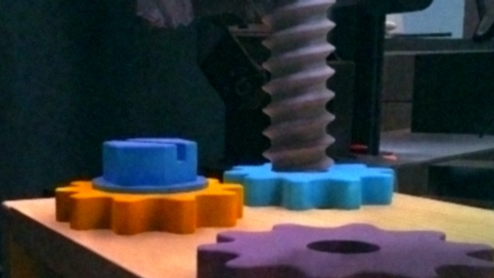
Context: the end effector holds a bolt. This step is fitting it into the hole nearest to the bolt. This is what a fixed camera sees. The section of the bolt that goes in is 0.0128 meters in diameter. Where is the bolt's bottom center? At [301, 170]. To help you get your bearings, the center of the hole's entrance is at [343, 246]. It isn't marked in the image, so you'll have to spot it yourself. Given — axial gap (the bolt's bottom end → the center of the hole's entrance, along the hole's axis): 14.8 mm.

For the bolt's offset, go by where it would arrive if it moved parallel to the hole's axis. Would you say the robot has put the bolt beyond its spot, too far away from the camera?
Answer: No
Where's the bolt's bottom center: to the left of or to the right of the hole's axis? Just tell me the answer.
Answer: left
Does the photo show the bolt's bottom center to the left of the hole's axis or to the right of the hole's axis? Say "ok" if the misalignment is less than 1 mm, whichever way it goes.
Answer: left
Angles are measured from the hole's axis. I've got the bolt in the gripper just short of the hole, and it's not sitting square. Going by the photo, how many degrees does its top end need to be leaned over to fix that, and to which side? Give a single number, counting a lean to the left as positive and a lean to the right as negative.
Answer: -2°
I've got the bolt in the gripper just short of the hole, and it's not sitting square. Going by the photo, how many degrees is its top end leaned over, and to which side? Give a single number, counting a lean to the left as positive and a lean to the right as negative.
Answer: 2°
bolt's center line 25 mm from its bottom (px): [302, 29]
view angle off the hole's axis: 79°
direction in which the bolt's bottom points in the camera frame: [0.05, 0.98, 0.18]
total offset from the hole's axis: 9.4 mm
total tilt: 2°
